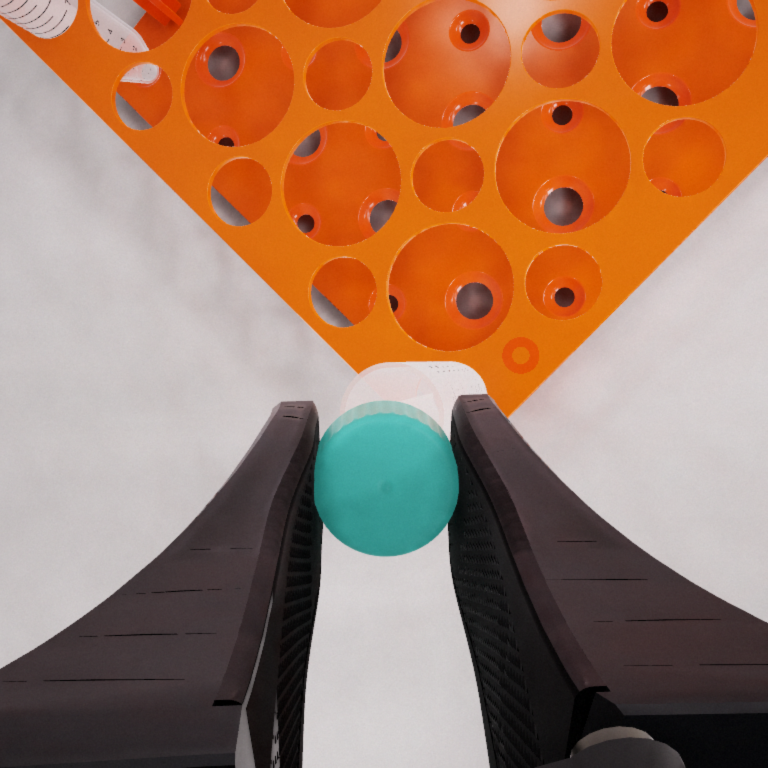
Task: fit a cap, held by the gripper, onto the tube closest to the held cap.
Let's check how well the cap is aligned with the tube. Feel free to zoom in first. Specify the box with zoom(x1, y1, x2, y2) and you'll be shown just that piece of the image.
zoom(190, 290, 510, 610)
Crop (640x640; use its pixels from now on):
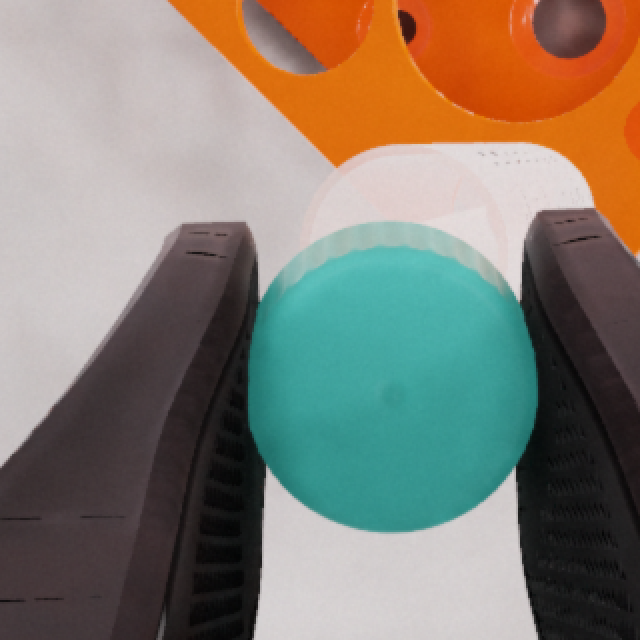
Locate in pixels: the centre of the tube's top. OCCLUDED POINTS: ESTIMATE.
(402, 251)
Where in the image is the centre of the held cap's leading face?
(389, 360)
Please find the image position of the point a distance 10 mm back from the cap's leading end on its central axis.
(392, 392)
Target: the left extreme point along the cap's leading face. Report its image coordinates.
(247, 363)
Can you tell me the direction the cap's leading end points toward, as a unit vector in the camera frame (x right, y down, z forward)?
[-0.02, -0.11, 0.99]
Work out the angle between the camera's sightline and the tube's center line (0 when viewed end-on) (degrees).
14 deg
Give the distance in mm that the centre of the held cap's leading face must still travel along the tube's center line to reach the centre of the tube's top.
Can't tell exactly from nearly end-on: about 4 to 17 mm. A side view would help.
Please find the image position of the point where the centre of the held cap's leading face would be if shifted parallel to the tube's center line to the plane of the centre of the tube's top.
(407, 348)
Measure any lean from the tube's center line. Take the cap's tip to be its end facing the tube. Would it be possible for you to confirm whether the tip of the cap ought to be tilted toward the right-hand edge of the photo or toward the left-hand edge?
It ought to be tilted toward the right-hand edge.
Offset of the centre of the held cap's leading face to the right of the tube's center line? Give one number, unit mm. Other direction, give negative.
0.4
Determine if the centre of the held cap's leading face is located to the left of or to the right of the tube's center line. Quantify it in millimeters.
right, 0.4 mm
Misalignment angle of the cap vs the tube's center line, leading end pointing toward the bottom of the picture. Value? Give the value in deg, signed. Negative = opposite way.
-4
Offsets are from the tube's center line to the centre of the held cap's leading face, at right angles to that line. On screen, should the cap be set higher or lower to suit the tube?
higher
